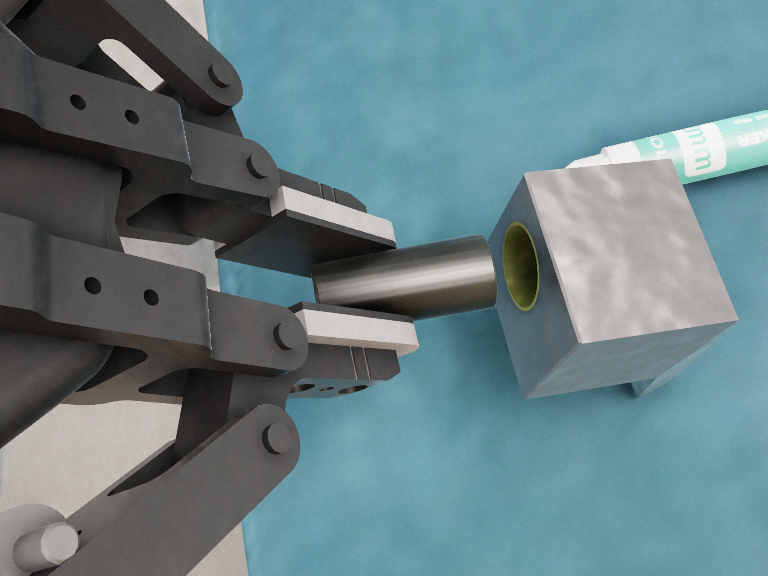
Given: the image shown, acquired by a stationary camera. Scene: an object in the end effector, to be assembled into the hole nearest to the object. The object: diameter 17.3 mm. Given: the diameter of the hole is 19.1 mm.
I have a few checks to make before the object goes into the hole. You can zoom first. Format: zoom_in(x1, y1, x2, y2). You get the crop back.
zoom_in(230, 80, 550, 400)
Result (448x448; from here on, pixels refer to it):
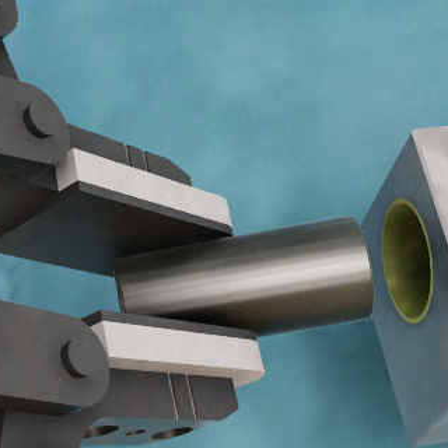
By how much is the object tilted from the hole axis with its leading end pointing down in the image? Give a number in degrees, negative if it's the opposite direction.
-3
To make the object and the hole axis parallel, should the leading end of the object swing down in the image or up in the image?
Down
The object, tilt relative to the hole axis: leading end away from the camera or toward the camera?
Toward
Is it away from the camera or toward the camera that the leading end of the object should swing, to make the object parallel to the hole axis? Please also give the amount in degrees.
7° away
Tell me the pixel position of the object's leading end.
(359, 267)
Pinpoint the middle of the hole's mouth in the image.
(405, 261)
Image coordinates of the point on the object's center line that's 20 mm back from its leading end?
(239, 288)
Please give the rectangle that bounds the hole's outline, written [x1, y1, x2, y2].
[383, 202, 430, 318]
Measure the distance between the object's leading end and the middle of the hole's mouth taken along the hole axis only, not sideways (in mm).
7.8
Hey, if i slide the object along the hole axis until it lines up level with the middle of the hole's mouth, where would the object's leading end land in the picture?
(403, 261)
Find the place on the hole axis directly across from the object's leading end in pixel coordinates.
(360, 266)
